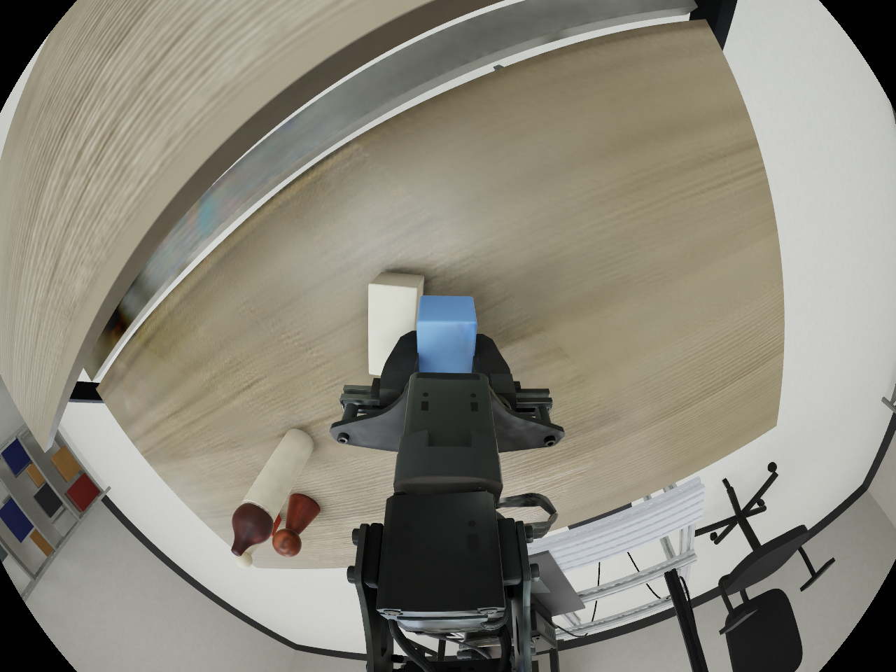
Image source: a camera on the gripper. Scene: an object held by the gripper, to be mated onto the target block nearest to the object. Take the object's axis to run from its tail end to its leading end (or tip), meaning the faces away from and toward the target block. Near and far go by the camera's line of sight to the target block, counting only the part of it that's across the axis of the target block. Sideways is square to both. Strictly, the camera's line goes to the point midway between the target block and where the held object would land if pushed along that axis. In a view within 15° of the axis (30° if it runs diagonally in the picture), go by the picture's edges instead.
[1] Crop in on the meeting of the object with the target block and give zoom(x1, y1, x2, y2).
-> zoom(340, 220, 600, 480)
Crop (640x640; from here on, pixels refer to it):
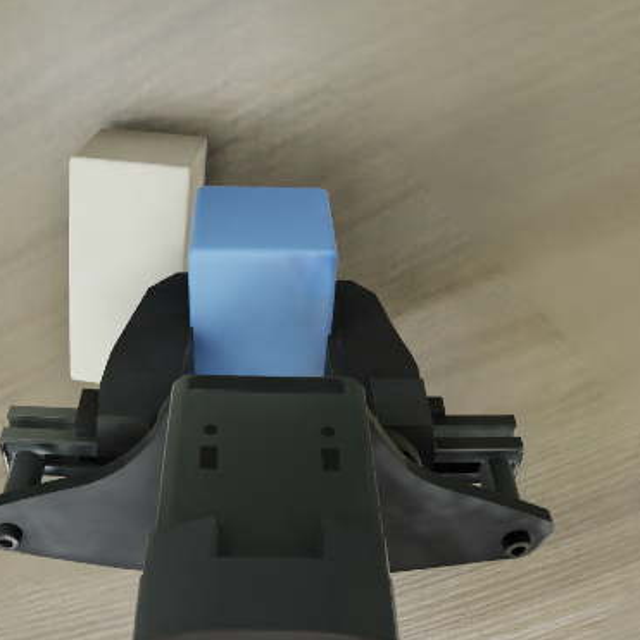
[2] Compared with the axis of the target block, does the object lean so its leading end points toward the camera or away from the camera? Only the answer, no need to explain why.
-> toward
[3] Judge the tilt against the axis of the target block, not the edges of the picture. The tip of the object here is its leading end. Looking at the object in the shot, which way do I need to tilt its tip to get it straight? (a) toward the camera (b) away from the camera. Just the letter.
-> b
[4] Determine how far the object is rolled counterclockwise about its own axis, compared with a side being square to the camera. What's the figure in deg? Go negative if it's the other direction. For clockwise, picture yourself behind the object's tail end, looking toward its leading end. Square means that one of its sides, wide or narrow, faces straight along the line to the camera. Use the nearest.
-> -1
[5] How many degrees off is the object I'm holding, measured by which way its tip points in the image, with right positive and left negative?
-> -8°
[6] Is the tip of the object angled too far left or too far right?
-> Too far left
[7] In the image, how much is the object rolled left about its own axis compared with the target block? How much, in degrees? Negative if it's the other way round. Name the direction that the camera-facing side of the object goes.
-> +4
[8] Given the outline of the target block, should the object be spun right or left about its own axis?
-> right
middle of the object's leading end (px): [259, 300]
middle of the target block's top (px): [124, 281]
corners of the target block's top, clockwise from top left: [68, 156], [191, 168], [177, 395], [68, 380]
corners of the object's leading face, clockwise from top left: [196, 184], [328, 186], [312, 397], [201, 396]
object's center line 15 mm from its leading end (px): [259, 338]
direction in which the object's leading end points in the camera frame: [-0.01, -0.55, 0.83]
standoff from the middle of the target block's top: 6.6 mm
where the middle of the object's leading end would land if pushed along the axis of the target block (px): [261, 288]
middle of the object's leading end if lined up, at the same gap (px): [118, 292]
